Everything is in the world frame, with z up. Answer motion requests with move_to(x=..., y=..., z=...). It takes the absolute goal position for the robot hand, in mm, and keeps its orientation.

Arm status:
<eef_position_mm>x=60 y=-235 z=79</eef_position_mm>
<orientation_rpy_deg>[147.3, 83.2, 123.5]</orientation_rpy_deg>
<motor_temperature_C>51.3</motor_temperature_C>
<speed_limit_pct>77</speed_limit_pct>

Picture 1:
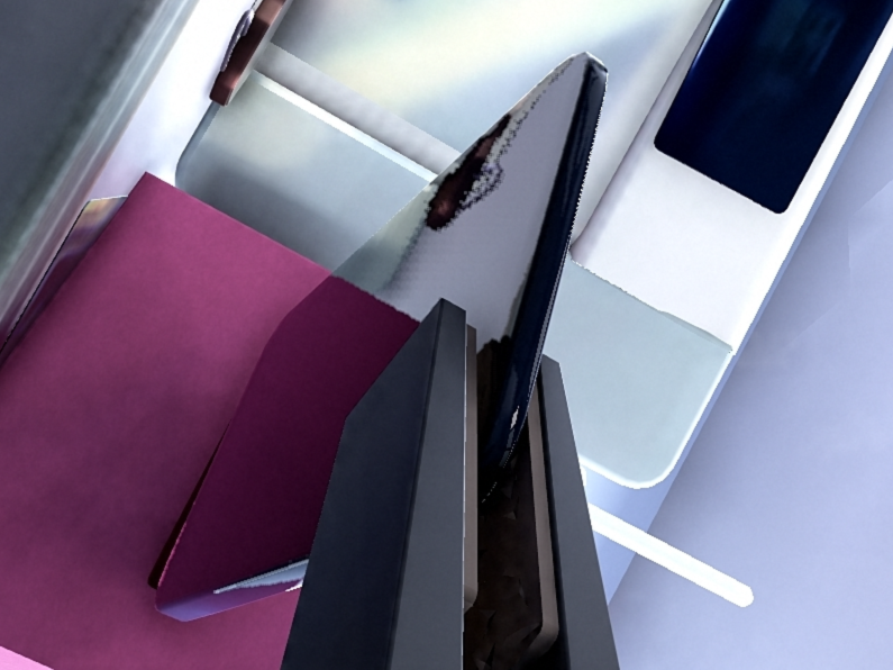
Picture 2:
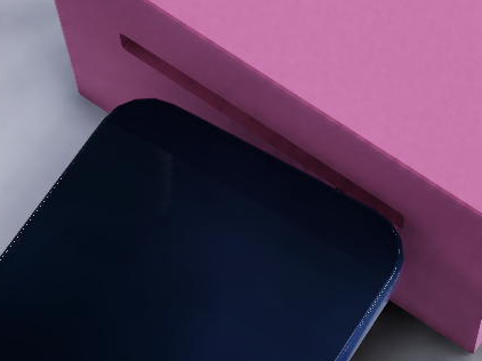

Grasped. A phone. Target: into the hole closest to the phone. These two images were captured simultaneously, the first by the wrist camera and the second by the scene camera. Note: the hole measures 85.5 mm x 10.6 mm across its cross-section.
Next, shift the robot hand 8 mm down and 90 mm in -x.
move_to(x=-30, y=-235, z=71)
